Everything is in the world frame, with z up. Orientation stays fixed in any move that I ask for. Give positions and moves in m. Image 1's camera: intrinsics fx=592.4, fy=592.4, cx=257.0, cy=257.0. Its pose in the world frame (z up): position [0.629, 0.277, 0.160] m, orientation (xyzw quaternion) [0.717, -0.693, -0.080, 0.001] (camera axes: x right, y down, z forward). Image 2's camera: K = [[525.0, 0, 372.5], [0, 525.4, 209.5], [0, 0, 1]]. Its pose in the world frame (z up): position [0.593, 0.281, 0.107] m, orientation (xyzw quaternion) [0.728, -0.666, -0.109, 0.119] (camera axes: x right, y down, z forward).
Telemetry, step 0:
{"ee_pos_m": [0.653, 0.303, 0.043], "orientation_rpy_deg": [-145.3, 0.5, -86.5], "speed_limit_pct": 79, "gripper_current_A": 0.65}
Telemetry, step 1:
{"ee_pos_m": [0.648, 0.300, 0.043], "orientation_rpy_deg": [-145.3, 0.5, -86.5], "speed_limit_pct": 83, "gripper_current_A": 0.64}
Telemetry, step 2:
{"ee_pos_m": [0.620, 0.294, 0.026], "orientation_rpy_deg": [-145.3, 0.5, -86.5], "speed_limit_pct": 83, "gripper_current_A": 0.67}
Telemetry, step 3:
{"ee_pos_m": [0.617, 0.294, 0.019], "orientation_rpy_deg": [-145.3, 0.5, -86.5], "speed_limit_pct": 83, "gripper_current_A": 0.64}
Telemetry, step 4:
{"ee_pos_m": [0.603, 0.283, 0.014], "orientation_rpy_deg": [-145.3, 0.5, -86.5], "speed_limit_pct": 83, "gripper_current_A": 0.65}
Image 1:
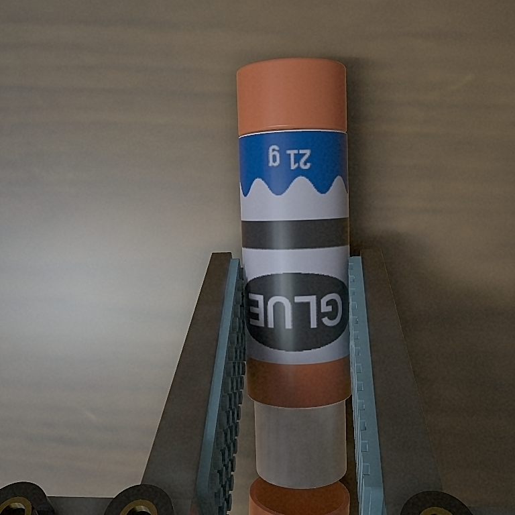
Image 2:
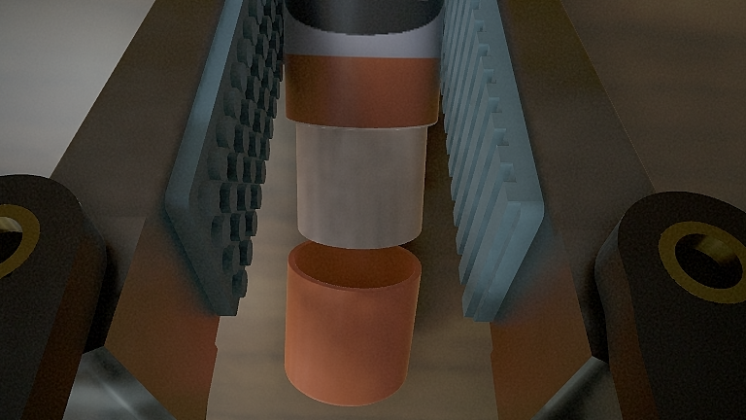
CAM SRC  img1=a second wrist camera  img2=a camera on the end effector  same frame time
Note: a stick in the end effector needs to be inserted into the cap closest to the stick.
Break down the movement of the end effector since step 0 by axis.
[-0.050, -0.020, -0.029]

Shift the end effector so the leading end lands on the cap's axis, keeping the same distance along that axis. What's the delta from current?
[0.000, 0.000, -0.003]

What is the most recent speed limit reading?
83%
